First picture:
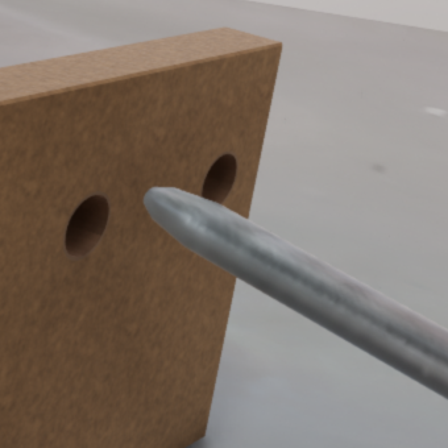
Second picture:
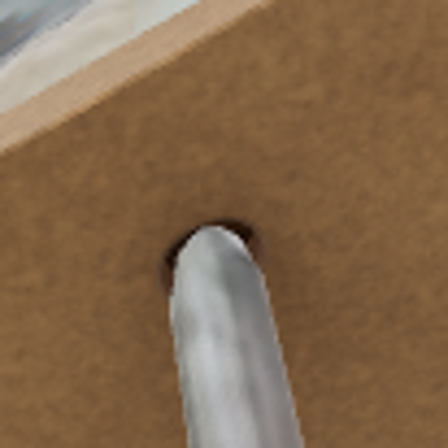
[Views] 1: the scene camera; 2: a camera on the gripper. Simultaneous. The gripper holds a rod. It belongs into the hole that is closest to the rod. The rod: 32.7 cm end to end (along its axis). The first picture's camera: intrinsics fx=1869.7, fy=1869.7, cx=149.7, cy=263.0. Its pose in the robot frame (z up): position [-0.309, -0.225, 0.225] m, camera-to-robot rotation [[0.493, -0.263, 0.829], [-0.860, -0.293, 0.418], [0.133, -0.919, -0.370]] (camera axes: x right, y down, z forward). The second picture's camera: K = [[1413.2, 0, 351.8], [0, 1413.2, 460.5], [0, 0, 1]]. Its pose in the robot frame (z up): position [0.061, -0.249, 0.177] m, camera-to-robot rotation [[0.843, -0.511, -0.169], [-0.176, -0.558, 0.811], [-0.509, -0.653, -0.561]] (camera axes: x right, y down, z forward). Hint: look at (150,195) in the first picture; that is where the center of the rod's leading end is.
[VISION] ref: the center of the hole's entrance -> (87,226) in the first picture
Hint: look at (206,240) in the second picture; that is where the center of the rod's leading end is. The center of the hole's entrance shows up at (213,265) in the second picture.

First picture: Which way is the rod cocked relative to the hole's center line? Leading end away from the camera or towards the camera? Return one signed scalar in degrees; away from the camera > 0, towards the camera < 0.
1
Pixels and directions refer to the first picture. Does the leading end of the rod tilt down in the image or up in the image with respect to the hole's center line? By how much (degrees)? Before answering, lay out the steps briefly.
Leading end at (150,195)
50 mm back along its center line: (345,305)
If it were straight, that would be at (364,265)
The difference has a component of 44.2 px down in the image
At about 4.97 px/mm, that's 44.2 / 4.97 = 8.9 mm
Its tail end leans asin(8.9 / 50) = 10° that way, so its leading end points up in the image
So: 10° up
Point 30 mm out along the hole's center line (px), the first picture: (208,267)
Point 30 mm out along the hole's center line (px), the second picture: (233,358)
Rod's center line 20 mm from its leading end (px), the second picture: (223,323)
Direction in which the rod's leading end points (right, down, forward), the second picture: [-0.19, -0.69, 0.69]
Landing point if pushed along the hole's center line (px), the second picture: (199,206)
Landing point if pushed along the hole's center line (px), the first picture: (102,180)
